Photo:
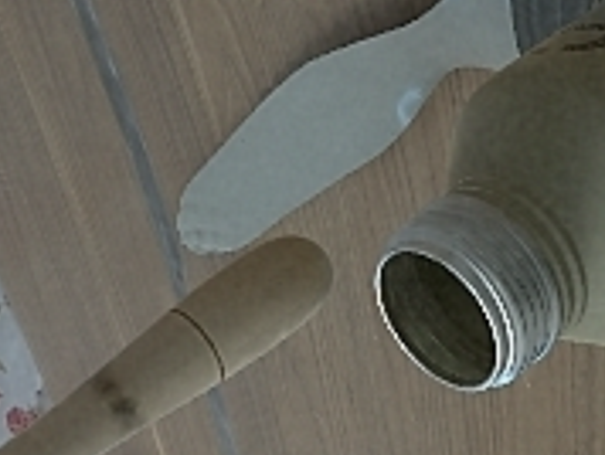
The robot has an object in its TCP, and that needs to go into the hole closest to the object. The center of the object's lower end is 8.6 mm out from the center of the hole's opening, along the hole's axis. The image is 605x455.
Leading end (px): [322, 254]
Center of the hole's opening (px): [435, 320]
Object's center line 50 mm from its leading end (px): [129, 392]
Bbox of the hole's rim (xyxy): [378, 252, 494, 386]
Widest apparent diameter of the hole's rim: 155 px
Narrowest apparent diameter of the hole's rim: 86 px
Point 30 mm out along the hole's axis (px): [334, 400]
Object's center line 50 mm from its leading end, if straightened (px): [135, 389]
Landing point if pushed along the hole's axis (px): [350, 234]
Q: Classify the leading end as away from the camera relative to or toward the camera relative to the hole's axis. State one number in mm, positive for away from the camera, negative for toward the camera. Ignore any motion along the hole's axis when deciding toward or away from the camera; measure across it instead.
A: 5.8
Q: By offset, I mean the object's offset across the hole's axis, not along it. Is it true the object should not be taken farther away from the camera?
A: Yes
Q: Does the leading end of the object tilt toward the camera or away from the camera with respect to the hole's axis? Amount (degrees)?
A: Toward, 4.2°
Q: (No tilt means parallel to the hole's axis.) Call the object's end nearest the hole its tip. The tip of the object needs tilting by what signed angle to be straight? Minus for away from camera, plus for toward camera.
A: -4.2°
